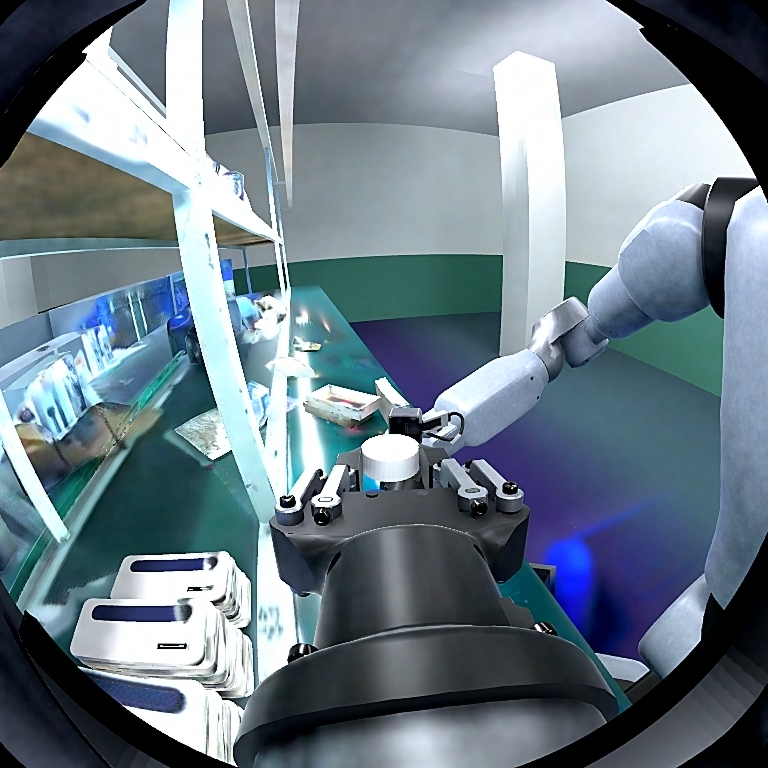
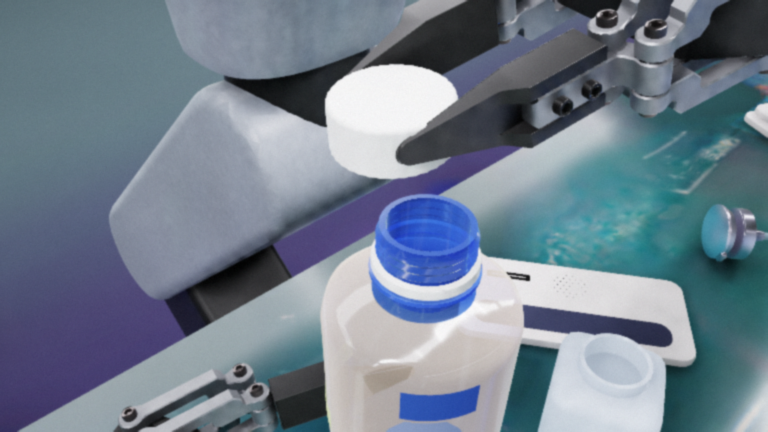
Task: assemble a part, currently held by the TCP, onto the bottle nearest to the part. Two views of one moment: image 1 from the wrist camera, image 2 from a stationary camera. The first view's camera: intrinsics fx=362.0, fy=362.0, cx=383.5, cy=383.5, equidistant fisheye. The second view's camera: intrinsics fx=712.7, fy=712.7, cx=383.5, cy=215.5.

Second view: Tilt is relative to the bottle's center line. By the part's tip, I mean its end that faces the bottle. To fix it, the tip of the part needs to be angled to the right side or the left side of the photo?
It needs to be angled to the left side.
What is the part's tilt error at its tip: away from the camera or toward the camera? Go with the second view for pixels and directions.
The tip is off by 2° away from the camera.
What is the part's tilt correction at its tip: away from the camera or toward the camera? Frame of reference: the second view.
The tip needs 2° toward the camera.
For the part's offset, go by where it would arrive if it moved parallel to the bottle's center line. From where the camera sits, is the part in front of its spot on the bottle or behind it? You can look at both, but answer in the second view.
behind
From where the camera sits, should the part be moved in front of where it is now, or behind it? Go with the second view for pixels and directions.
in front
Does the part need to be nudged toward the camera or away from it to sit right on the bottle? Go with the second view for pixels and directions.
Toward it
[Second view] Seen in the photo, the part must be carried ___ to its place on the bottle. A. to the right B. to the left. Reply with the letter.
A
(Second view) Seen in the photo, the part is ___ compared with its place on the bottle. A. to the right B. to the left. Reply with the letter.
B
